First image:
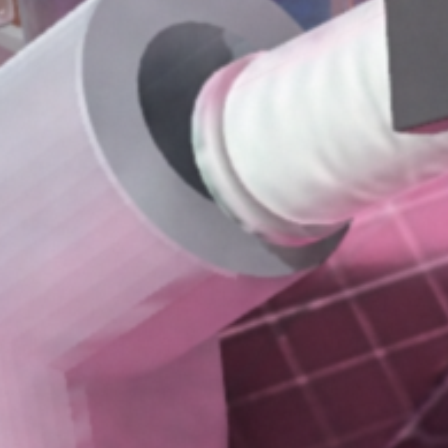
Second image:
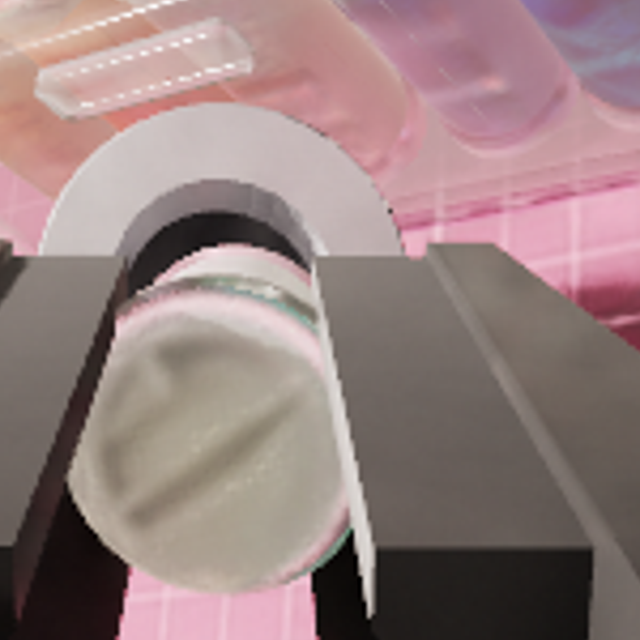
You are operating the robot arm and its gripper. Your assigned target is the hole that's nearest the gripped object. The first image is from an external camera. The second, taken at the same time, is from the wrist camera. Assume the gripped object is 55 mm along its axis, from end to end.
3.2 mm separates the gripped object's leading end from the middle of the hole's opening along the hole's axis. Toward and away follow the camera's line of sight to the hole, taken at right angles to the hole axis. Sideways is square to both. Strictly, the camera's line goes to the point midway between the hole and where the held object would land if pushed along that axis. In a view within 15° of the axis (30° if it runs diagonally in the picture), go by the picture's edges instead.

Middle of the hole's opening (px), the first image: [225, 116]
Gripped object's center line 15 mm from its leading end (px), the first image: [356, 107]
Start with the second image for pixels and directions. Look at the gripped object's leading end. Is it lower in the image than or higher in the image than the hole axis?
Lower
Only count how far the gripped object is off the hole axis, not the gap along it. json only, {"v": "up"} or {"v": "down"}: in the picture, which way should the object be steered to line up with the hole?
{"v": "up"}
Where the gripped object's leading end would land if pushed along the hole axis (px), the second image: [239, 352]
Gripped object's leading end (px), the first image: [268, 155]
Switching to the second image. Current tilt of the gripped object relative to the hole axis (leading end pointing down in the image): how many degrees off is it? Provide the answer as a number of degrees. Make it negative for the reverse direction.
-6
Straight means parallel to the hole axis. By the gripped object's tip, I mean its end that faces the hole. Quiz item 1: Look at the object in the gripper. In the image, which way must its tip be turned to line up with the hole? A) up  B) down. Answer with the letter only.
B
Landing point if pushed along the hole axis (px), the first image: [249, 168]
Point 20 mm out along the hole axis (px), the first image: [345, 31]
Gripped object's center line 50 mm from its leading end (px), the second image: [213, 407]
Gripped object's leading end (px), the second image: [239, 351]
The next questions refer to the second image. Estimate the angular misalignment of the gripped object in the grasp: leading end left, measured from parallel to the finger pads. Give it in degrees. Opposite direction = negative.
-2
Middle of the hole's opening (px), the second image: [223, 292]
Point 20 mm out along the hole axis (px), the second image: [225, 274]
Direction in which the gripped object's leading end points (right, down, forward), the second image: [0.01, -0.16, 0.99]
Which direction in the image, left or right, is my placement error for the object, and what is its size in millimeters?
Right, 1.5 mm
